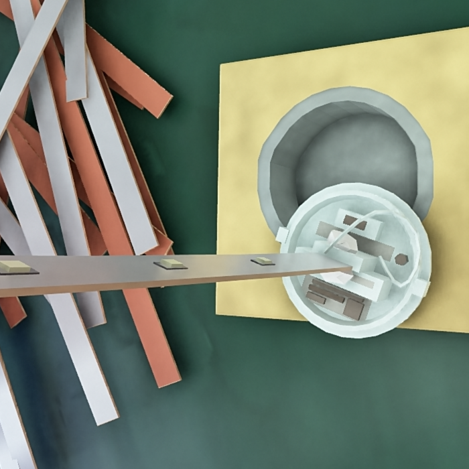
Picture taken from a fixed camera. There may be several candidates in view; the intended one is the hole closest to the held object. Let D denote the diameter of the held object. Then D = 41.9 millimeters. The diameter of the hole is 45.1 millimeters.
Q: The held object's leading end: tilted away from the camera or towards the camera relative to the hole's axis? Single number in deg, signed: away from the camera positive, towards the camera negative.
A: 1
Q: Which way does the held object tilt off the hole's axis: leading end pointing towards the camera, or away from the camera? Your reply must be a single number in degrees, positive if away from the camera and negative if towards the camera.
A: 1
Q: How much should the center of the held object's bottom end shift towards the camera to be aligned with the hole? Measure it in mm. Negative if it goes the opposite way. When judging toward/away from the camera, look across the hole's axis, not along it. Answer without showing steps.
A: -11
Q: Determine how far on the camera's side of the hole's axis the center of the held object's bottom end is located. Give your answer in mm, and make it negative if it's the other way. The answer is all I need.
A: 11
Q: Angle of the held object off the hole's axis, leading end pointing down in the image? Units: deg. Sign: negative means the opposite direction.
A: -1
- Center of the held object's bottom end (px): (353, 259)
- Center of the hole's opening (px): (339, 177)
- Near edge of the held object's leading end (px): (431, 275)
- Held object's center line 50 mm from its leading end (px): (278, 263)
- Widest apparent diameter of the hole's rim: 155 px
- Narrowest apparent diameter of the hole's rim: 146 px
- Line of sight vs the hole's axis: 21°
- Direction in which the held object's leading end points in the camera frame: [0.50, 0.04, 0.86]
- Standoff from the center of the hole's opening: 8 mm
